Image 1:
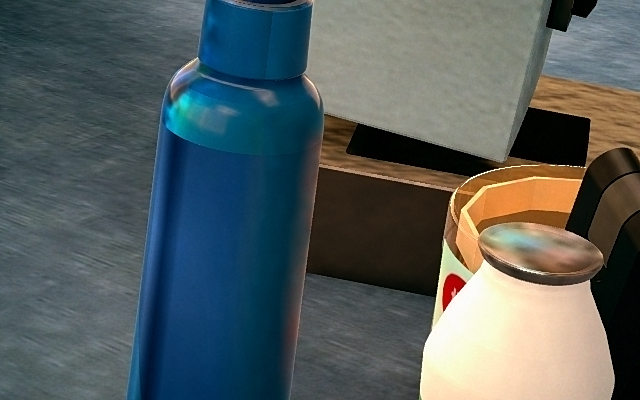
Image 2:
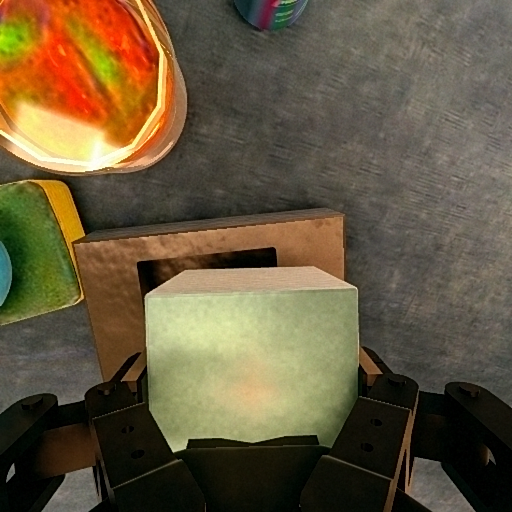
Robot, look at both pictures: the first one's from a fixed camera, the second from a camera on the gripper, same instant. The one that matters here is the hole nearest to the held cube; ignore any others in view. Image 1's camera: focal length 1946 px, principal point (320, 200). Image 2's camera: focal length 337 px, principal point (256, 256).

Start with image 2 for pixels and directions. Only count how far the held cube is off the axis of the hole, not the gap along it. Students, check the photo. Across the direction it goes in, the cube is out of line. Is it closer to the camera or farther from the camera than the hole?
Farther

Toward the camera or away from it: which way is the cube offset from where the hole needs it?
Away

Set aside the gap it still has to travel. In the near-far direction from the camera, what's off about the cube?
It's too far from the camera.

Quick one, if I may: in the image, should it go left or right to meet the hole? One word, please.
left

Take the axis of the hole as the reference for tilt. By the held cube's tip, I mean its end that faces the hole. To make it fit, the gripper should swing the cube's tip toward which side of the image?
Left

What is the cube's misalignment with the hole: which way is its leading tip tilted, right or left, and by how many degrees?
Right, 4 degrees

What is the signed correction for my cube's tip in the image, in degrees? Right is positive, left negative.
-4°

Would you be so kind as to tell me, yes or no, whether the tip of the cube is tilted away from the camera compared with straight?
Yes

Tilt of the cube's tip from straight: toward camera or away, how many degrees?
Away, 11°

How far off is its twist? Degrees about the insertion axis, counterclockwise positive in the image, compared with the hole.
-4

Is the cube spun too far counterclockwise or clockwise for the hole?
Clockwise

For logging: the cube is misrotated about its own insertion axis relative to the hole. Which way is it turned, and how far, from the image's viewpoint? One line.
clockwise 4 degrees
